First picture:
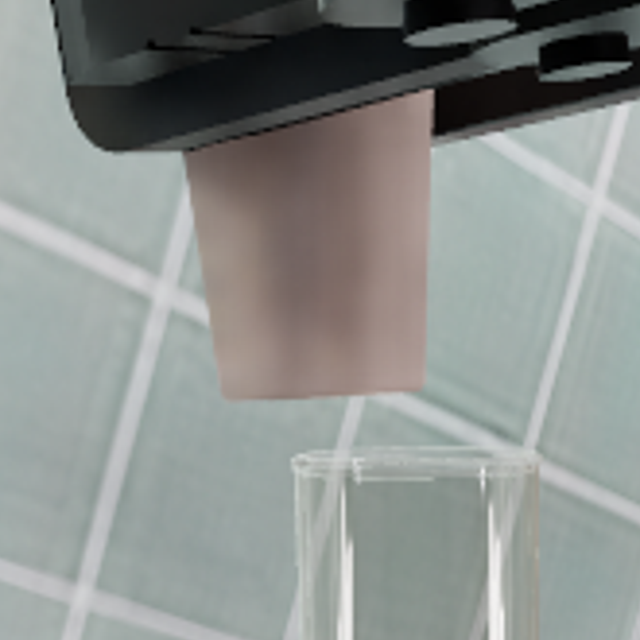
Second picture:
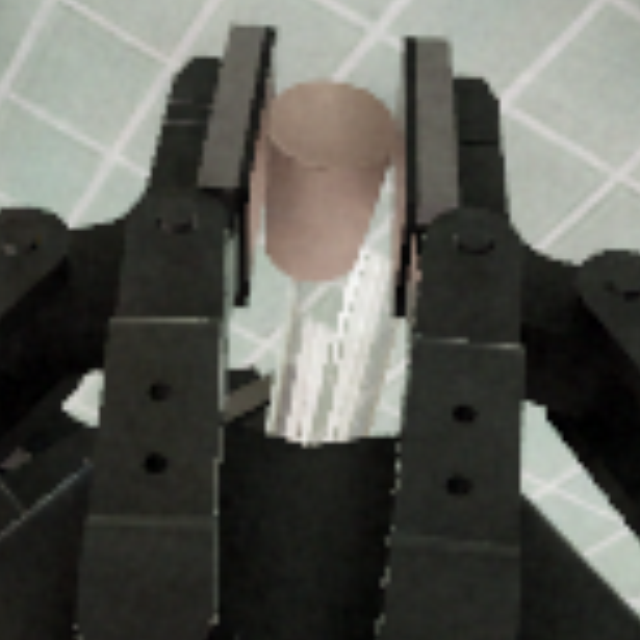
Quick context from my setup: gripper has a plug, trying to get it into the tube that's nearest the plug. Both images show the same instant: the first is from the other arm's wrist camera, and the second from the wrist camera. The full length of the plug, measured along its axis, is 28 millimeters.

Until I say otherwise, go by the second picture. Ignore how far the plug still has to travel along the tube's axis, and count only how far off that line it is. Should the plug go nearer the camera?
Yes
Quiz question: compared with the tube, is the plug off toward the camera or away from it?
Away from it
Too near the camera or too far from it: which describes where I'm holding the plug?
Too far from it.
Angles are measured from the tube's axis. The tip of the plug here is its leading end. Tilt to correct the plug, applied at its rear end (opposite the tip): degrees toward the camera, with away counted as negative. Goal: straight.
3°
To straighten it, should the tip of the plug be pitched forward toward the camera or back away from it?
The tip should be pitched back away from the camera.
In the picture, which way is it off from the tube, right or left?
left
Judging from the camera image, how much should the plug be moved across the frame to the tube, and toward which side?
7.0 mm toward the right
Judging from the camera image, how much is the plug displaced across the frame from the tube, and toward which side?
7.0 mm toward the left
